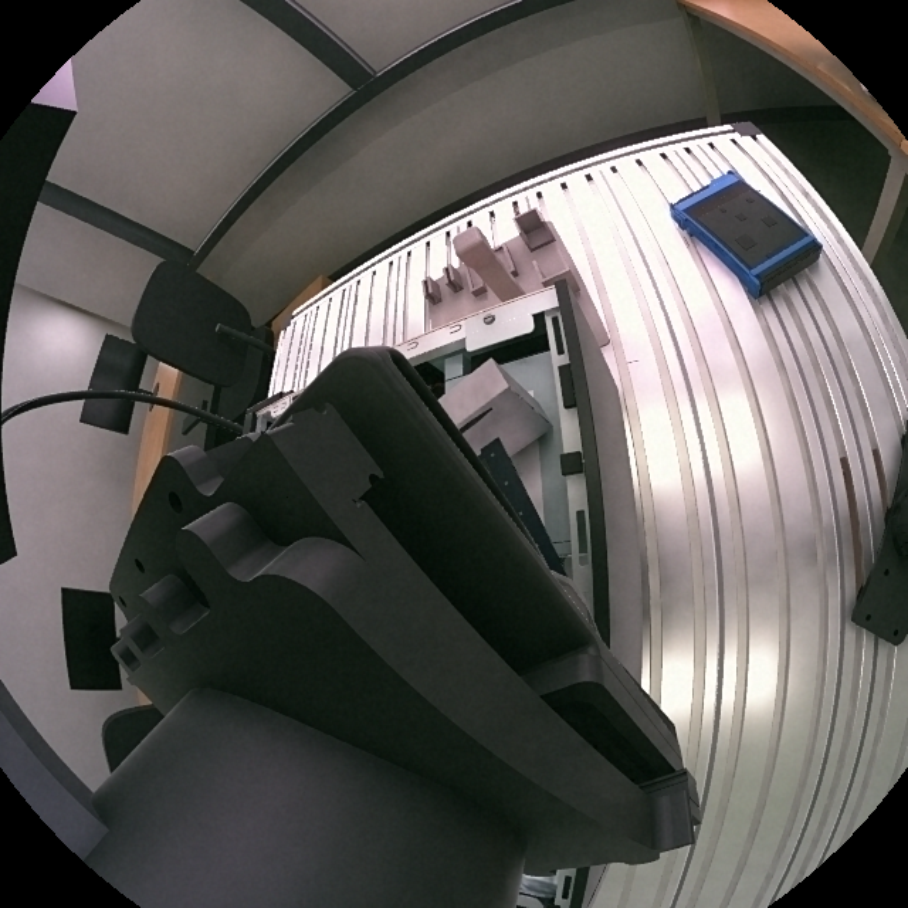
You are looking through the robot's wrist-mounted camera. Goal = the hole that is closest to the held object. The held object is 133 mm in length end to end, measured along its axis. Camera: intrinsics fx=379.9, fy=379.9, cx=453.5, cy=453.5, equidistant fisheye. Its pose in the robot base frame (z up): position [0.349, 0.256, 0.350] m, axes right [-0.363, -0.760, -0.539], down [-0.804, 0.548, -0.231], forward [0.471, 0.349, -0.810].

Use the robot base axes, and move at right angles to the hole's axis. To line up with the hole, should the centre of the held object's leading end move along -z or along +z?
+z
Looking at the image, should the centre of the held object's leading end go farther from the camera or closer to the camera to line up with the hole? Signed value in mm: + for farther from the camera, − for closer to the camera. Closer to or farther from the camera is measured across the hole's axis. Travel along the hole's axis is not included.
-6.2
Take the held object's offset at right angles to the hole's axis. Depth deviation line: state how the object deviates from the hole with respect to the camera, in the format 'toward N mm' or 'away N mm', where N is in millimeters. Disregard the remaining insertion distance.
away 6.2 mm
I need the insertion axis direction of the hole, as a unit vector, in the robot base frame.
[1.00, 0.00, 0.00]
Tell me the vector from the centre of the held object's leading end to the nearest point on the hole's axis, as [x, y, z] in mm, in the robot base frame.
[0.0, -4.4, 5.0]
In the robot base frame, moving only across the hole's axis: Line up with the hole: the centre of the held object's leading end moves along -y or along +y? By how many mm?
4.4 mm -y
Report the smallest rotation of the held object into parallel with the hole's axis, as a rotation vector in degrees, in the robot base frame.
[0, 0, 1]
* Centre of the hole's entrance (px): x=465, y=428
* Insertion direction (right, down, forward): [-0.36, -0.80, 0.47]
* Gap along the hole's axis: 10.9 mm
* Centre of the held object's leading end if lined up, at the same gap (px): x=474, y=447
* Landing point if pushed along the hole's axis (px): x=463, y=436
